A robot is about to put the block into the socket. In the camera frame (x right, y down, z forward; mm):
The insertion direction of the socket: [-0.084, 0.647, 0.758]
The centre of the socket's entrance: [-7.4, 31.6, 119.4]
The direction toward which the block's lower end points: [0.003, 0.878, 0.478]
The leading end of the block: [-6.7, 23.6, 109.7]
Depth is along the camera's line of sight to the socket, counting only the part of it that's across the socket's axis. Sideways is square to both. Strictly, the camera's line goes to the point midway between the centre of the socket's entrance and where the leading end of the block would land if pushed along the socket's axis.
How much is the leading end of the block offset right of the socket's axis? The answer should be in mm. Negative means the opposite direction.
-0.3
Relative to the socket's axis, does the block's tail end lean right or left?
left
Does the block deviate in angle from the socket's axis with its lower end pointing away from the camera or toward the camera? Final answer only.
toward
